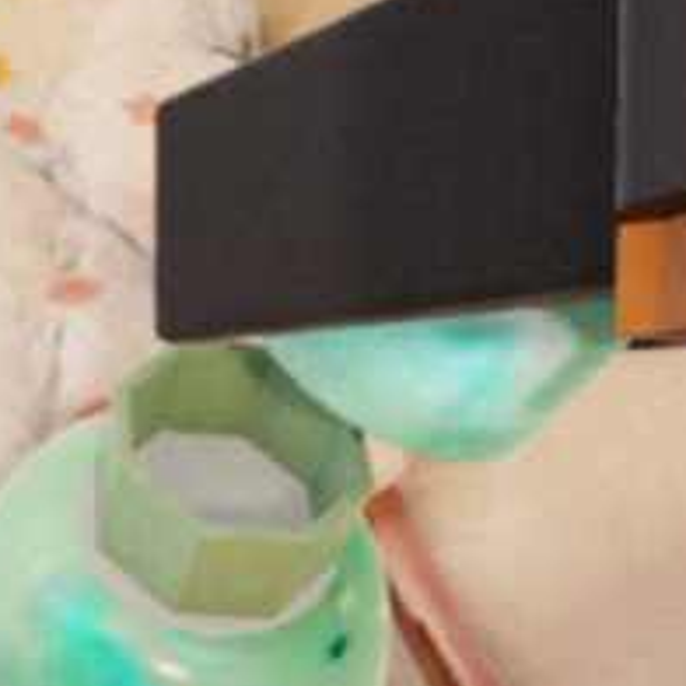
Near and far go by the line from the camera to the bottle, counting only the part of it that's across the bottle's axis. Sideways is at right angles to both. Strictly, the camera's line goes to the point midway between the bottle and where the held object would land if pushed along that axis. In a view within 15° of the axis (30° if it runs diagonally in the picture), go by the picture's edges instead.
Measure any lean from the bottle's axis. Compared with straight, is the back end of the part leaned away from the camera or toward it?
Away from the camera
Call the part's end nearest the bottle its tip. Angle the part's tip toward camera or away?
away
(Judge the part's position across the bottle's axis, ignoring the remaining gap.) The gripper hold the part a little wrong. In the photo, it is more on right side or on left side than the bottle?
Right side
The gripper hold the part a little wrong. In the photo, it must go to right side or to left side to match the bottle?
Left side
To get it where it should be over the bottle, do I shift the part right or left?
left
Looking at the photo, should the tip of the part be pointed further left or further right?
It should be pointed further right.
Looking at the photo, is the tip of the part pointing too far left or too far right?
It's pointing too far left.
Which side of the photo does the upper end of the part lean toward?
The right.
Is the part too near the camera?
No
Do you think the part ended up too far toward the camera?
No
